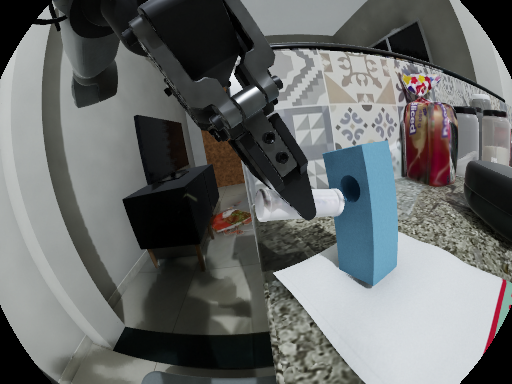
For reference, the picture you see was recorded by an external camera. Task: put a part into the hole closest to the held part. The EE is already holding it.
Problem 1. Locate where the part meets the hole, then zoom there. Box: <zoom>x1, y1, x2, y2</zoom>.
<zoom>240, 130, 380, 270</zoom>
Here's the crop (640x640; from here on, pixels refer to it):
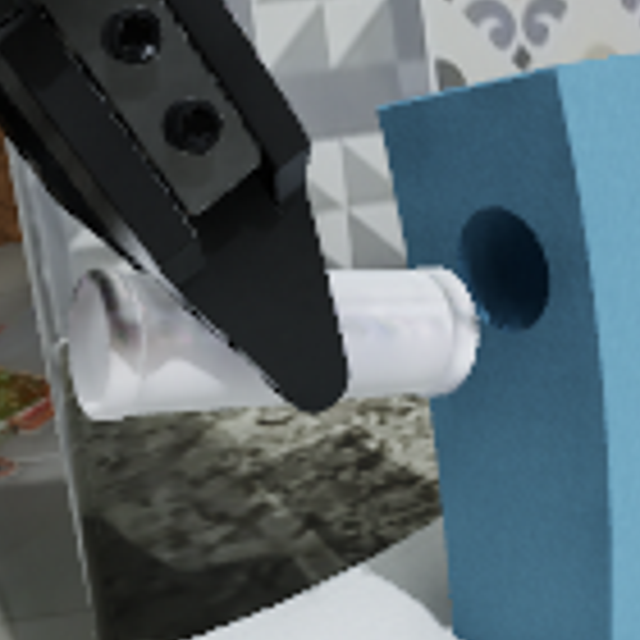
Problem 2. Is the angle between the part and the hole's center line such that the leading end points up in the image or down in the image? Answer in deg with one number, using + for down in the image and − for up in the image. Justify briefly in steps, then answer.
Leading end at [438, 331]
50 mm back along its center line: [112, 343]
If it were straight, that would be at [128, 441]
The difference has a component of 98.2 px up in the image
At about 8.3 px/mm, that's 98.2 / 8.3 = 11.8 mm
Its tail end leans asin(11.8 / 50) = 14° that way, so its leading end points down in the image
Final answer: 14
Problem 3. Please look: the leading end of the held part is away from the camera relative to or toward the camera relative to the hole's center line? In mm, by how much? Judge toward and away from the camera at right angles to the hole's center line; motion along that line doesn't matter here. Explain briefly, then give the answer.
Leading end at [438, 331], hole at [501, 270]
Gap along the axis ≈ 13.0 mm
Pushed straight in, it lands at [498, 308]
Its miss has a component of 15.7 px away from the camera
Scale that way ≈ 4.46 px/mm
Offset = 15.7 / 4.46 = 3.5 mm
Final answer: Away, 3.5 mm
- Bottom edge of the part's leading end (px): [447, 394]
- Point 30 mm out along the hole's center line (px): [349, 323]
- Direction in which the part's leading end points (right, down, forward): [0.96, -0.01, 0.28]
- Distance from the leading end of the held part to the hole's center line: 6.3 mm
